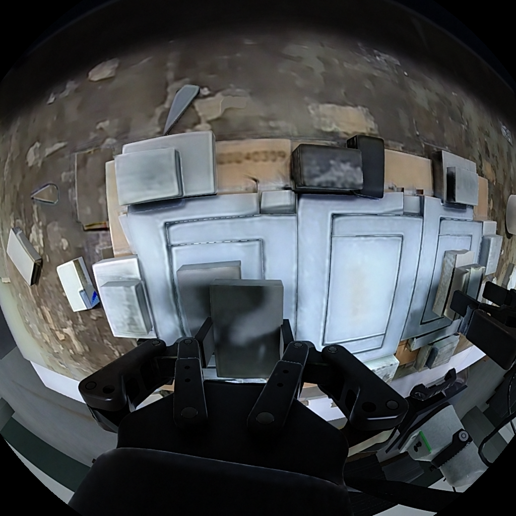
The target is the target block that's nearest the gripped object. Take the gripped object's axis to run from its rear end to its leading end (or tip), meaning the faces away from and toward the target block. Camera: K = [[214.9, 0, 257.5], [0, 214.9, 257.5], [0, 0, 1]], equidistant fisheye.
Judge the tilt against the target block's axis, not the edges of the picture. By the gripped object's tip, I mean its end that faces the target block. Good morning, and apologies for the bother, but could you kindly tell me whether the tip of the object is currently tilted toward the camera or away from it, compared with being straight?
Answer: Away
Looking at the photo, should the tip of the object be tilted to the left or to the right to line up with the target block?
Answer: To the left.
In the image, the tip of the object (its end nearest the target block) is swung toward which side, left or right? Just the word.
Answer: right
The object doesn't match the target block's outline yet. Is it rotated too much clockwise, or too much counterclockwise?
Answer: It's rotated too much clockwise.
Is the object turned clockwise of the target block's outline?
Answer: Yes.
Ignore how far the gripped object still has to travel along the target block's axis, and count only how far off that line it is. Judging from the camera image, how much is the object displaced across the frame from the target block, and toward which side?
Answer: 29 mm toward the right
